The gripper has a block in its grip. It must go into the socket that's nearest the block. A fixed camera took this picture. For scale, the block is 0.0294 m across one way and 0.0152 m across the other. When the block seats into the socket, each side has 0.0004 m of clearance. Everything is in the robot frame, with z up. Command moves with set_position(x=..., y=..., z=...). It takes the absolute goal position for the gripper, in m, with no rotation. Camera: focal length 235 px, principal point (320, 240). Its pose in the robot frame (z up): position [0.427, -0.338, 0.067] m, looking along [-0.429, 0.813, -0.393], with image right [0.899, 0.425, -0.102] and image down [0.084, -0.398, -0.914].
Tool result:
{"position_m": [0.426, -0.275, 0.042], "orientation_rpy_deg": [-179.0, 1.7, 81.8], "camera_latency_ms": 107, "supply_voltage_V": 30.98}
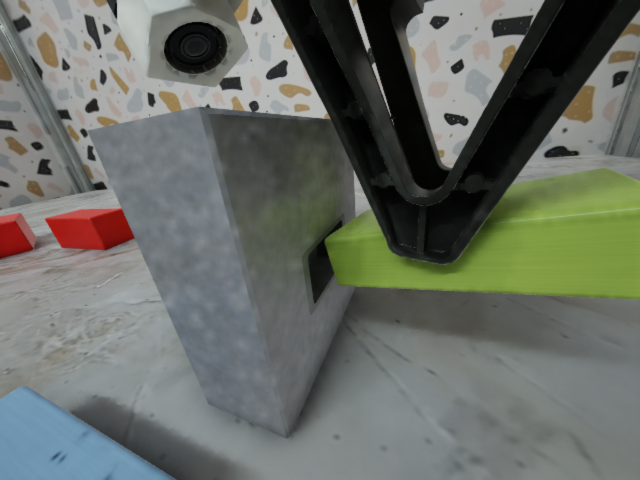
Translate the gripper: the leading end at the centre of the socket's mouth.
set_position(x=0.420, y=-0.280, z=0.039)
